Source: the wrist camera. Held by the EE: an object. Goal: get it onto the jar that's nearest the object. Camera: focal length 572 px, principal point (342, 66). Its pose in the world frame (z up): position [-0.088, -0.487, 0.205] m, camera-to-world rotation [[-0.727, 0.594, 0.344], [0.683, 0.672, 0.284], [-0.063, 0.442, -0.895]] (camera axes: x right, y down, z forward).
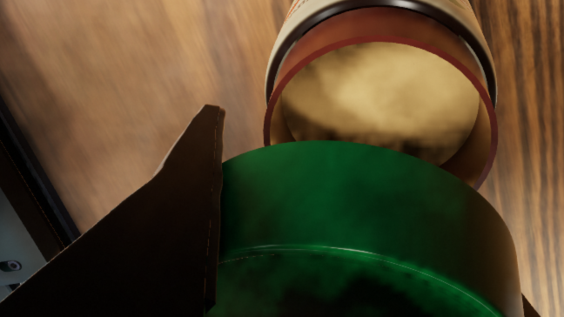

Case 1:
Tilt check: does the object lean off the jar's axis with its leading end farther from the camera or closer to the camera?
Closer
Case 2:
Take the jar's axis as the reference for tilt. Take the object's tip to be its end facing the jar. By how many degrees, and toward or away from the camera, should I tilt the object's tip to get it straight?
10.1 degrees, away from the camera.
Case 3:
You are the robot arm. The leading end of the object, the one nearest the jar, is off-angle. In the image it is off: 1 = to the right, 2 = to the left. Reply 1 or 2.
1
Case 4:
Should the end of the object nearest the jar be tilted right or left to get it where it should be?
left
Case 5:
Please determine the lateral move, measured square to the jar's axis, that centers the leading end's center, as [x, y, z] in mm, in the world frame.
[-8.1, 1.5, 0.0]
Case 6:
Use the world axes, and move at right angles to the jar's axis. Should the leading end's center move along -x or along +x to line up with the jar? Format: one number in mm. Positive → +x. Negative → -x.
-8.1
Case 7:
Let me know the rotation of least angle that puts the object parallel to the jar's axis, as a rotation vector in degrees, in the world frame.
[5, -9, 0]
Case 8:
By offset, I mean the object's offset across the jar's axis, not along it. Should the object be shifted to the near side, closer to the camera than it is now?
Yes
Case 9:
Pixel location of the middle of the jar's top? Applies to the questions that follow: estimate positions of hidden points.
(378, 142)
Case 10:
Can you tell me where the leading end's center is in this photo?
(342, 263)
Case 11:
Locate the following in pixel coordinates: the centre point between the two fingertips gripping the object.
(335, 191)
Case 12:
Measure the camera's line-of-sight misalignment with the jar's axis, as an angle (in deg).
33.8
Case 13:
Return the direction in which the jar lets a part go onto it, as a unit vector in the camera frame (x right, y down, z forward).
[0.06, -0.44, 0.89]
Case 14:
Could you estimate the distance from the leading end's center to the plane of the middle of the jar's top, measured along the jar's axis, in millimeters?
36.4
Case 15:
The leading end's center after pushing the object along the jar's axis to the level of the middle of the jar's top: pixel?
(351, 156)
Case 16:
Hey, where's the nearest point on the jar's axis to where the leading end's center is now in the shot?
(377, 247)
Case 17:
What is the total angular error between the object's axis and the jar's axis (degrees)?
10.5
